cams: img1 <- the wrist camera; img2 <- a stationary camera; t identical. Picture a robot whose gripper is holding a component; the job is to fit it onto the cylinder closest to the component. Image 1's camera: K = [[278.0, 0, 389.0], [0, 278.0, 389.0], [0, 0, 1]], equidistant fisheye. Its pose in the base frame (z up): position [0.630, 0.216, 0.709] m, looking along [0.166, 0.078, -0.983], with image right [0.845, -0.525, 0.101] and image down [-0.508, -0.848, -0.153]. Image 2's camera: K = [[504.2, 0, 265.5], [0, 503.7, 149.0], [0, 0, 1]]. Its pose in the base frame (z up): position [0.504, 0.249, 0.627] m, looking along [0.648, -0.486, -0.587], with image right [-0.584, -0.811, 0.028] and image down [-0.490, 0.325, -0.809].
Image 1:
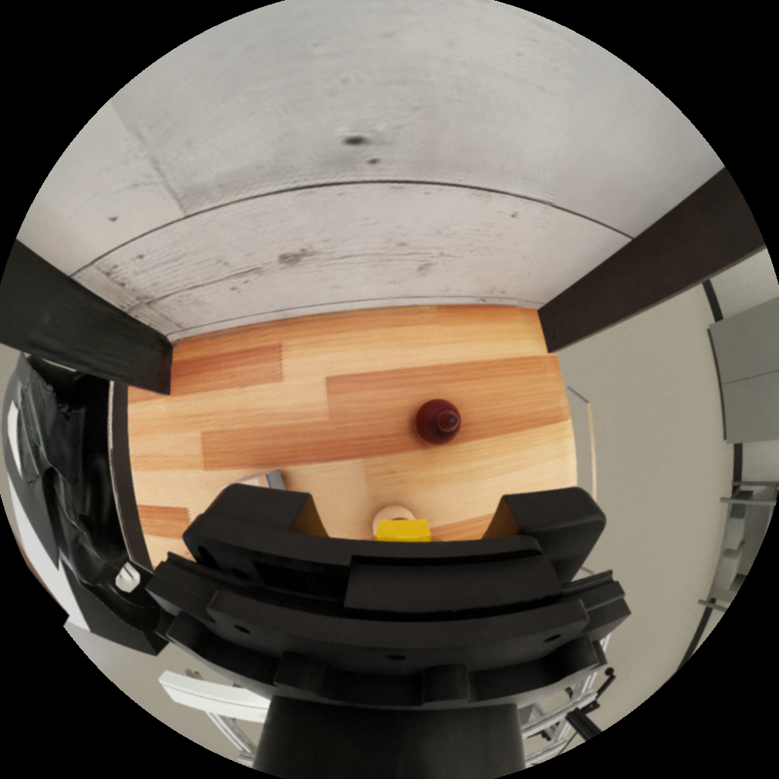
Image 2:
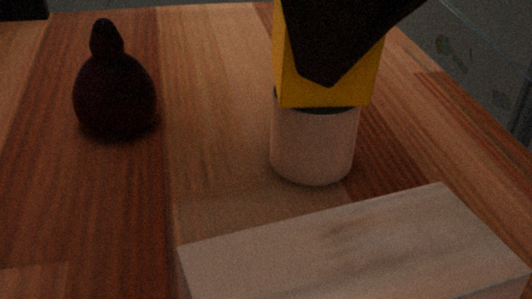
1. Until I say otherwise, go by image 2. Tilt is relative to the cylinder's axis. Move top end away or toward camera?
away
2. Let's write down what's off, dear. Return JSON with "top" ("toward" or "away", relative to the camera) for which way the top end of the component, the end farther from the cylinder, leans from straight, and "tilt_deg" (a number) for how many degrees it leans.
{"top": "toward", "tilt_deg": 9}
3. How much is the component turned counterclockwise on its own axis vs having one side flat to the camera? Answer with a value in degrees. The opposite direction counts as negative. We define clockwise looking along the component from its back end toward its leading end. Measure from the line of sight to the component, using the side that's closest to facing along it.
14
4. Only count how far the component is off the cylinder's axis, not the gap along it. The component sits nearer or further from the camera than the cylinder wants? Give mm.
Further, 2 mm.
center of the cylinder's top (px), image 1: (399,539)
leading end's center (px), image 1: (403,541)
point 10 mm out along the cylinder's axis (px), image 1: (401,545)
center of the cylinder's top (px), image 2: (317,91)
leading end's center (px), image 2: (317,81)
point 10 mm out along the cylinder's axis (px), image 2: (320,64)
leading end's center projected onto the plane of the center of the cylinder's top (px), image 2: (316,88)
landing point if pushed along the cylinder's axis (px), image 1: (403,539)
